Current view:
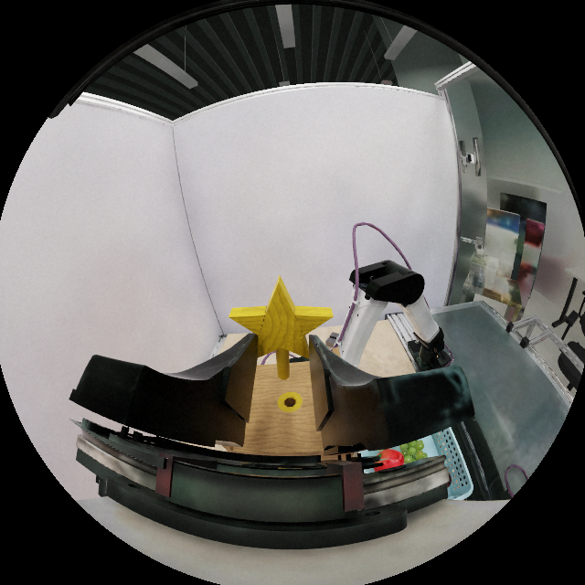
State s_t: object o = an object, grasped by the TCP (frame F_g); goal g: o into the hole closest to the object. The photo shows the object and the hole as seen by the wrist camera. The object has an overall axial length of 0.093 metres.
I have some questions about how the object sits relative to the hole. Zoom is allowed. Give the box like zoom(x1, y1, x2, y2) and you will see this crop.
zoom(230, 320, 330, 420)
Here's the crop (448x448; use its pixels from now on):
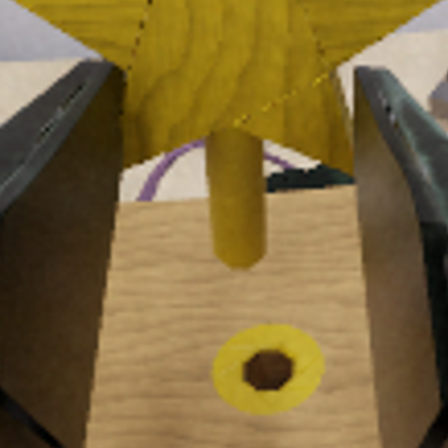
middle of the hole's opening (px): (267,367)
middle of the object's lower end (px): (240,254)
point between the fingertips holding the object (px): (227,52)
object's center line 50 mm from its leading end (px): (229,60)
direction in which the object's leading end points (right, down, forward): [0.01, 0.87, 0.49]
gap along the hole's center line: 34 mm
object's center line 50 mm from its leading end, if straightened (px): (188,51)
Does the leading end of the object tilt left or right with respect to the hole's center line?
left
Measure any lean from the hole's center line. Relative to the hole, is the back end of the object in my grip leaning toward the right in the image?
Yes
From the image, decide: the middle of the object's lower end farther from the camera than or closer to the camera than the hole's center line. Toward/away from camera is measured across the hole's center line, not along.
farther
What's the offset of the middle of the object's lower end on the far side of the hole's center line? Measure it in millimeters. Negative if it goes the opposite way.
+4
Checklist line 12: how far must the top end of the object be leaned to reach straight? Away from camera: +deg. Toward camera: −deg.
4.9°
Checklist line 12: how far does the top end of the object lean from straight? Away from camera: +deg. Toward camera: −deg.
-4.9°
